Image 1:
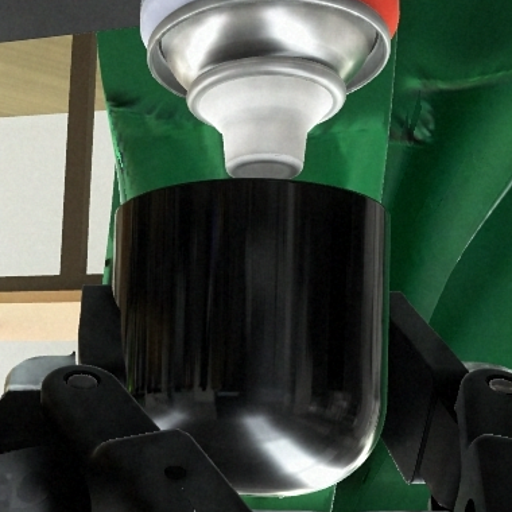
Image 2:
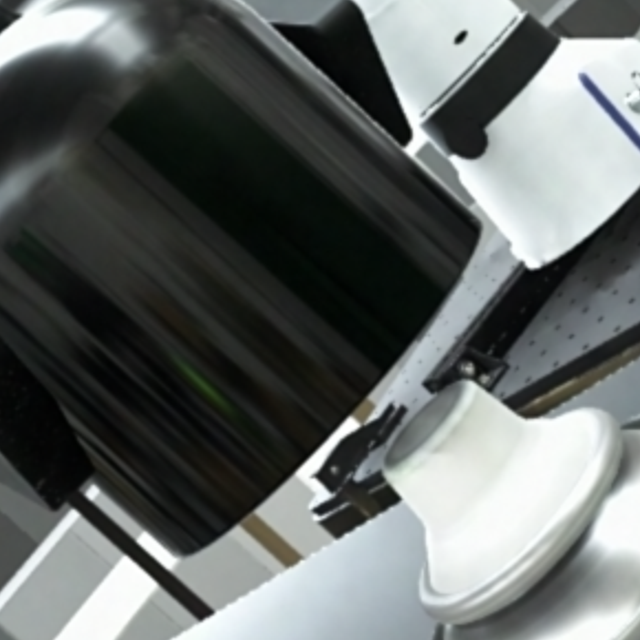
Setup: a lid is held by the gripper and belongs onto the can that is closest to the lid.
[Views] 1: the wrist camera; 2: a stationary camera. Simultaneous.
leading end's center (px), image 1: (249, 222)
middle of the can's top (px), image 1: (264, 172)
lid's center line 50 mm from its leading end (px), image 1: (242, 478)
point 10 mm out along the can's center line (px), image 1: (263, 220)
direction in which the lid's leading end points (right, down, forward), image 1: [0.05, -0.99, 0.15]
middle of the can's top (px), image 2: (422, 424)
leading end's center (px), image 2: (326, 384)
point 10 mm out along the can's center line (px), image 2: (362, 367)
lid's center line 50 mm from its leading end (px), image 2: (8, 92)
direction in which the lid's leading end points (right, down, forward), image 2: [0.73, 0.68, 0.11]
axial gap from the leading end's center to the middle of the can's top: 12 mm
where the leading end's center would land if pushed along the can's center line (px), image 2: (395, 449)
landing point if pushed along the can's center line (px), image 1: (250, 166)
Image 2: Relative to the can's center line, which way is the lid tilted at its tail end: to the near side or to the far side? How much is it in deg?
0°
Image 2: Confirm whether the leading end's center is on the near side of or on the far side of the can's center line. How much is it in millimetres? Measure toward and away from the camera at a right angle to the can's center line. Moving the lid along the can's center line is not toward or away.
far side, 2 mm
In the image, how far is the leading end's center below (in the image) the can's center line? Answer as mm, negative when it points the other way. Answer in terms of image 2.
4
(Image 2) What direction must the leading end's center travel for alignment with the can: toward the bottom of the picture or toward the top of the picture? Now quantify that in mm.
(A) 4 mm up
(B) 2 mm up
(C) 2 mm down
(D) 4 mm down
A
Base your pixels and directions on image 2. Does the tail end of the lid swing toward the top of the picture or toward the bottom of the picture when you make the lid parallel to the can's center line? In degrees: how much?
0°
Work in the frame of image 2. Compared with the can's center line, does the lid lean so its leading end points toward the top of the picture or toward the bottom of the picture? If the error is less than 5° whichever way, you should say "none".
none
